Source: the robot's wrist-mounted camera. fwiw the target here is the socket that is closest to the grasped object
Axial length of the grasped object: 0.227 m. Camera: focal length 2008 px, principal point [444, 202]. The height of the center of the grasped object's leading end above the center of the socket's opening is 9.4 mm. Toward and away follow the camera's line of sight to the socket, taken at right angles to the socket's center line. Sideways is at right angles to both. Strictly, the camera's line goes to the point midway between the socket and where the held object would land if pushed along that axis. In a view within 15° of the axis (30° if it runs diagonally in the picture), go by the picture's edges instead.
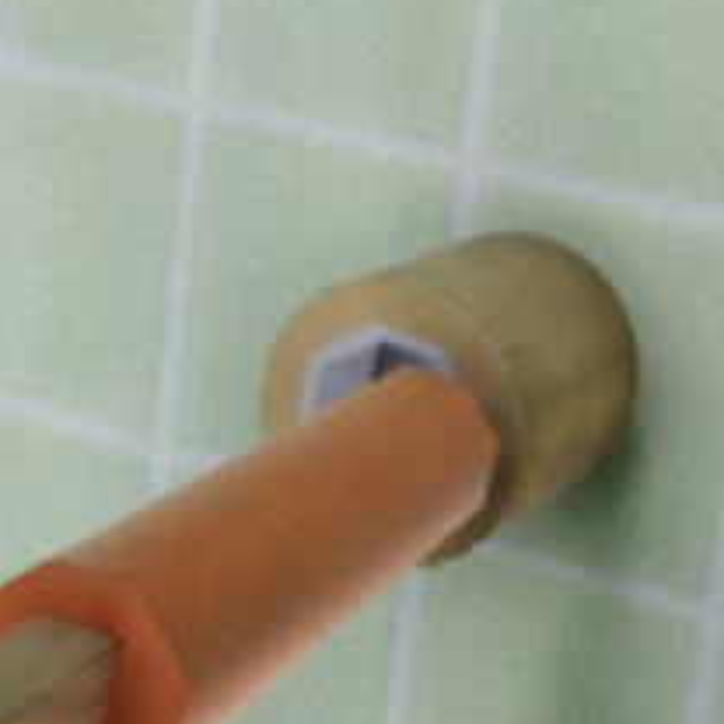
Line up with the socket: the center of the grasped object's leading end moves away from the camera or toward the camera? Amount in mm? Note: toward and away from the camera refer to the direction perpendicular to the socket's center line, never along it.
7.7 mm away
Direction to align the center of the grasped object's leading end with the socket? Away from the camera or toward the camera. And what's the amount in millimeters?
7.7 mm away
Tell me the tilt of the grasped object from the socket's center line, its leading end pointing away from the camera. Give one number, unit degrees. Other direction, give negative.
9
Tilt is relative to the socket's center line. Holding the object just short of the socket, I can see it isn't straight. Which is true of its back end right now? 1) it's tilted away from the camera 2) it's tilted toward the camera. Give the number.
2
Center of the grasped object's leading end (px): [417, 449]
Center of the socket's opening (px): [385, 425]
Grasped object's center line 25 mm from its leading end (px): [330, 508]
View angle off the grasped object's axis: 22°
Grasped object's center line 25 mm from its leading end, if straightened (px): [292, 517]
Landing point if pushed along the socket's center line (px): [457, 427]
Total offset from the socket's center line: 8.6 mm
